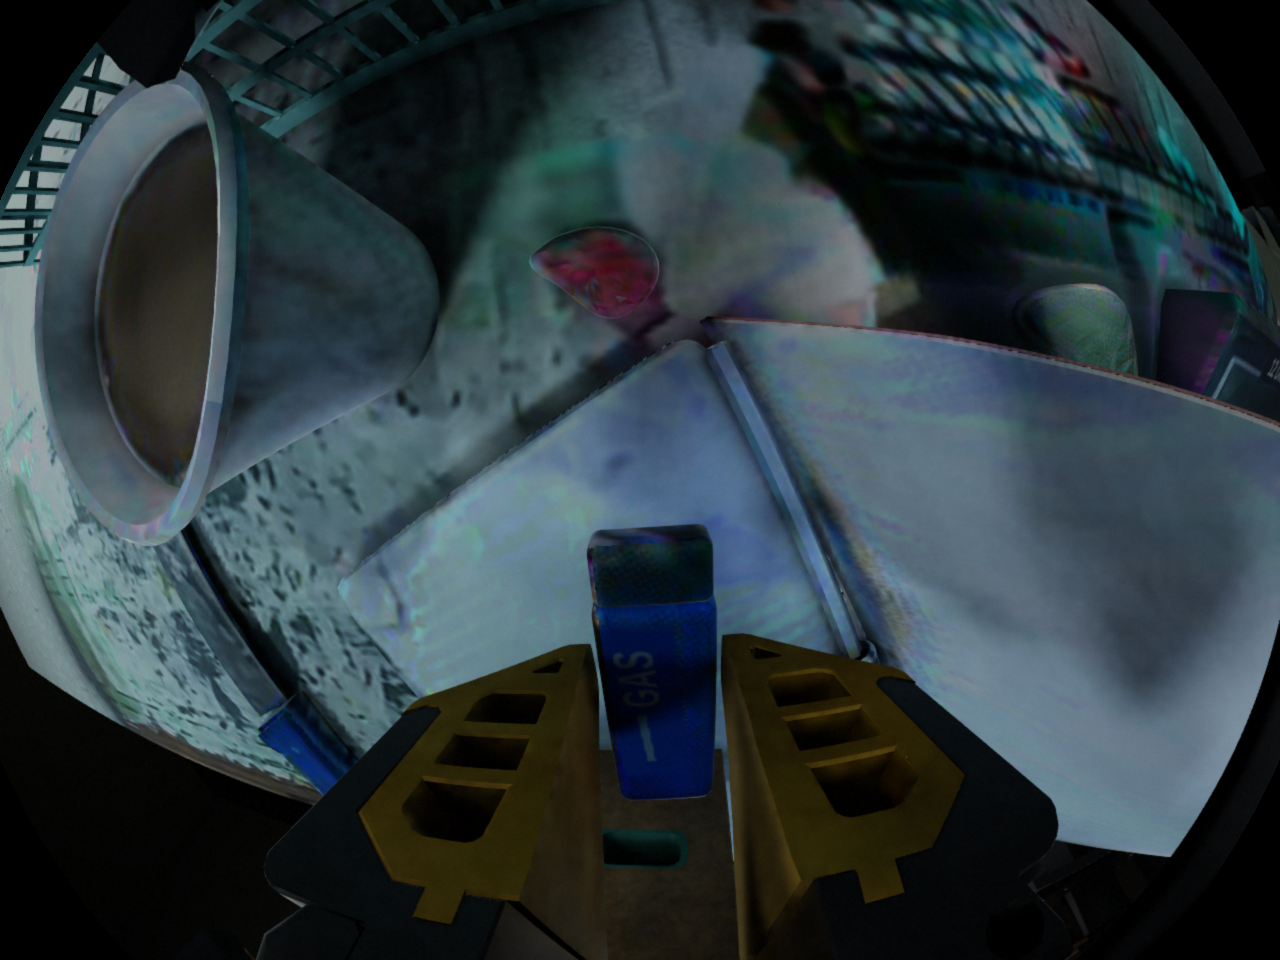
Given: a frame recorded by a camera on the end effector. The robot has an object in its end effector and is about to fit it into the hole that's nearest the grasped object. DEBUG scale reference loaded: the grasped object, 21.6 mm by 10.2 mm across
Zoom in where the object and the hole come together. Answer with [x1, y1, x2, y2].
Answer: [480, 430, 1010, 960]
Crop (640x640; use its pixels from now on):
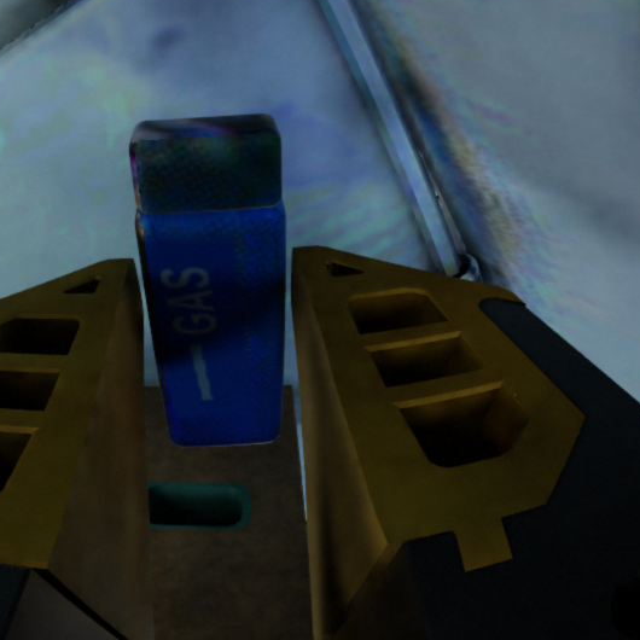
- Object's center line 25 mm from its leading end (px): [219, 347]
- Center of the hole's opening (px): [192, 505]
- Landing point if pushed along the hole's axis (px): [226, 497]
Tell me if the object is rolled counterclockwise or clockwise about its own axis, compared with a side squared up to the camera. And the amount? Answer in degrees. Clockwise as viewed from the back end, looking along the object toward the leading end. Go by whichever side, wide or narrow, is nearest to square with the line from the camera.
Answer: 1.4 degrees clockwise
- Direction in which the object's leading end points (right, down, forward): [0.07, 0.95, 0.29]
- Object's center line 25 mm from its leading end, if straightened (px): [222, 347]
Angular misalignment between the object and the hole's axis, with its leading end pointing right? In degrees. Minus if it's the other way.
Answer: 1.3
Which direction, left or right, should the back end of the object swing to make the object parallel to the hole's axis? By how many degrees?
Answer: 1.3 degrees right
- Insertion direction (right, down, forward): [0.05, 0.95, 0.30]
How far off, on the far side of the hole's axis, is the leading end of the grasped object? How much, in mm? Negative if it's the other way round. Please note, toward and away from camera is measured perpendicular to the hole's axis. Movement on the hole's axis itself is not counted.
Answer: 1.7
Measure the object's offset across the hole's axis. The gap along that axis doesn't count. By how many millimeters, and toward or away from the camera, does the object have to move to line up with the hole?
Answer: 1.7 mm toward the camera.
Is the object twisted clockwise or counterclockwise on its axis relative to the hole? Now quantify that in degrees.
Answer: 2.2 degrees counterclockwise
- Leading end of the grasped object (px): [225, 431]
